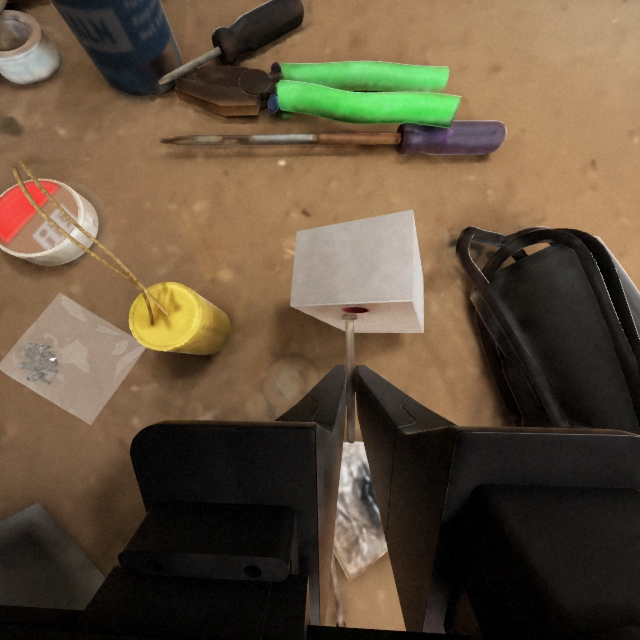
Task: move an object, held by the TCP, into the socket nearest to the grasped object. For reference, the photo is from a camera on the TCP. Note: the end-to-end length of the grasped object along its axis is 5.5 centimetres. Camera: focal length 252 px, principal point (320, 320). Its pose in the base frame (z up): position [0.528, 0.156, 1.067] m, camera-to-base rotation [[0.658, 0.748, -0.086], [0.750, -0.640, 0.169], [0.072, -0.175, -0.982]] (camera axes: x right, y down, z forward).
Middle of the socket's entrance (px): (355, 310)
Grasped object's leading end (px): (349, 313)
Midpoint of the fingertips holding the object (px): (348, 376)
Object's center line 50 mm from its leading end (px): (351, 429)
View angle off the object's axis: 89°
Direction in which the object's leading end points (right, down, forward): [-0.01, -1.00, 0.00]
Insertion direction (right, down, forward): [0.07, -0.98, 0.18]
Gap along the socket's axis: 3.0 mm
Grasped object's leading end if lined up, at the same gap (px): (355, 316)
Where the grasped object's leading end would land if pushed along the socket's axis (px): (349, 307)
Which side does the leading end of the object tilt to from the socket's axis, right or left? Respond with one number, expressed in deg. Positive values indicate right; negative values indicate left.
-3
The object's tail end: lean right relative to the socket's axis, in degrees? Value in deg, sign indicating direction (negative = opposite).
3
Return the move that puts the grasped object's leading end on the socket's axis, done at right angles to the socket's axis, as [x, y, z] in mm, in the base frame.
[2.5, 2.5, -4.9]
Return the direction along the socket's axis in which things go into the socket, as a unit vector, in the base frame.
[-0.71, 0.71, 0.00]
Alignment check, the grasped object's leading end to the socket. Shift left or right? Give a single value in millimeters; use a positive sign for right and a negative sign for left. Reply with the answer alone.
2.6
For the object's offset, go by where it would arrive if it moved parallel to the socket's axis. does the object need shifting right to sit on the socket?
yes
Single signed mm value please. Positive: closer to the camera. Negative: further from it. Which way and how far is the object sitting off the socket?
5.5
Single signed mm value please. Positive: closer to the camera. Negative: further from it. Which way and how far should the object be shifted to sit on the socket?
-5.5
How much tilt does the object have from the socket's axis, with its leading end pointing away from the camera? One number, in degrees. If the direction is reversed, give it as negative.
-11
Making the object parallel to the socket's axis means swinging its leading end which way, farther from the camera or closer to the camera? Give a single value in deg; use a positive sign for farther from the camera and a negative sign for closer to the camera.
11
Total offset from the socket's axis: 6.1 mm
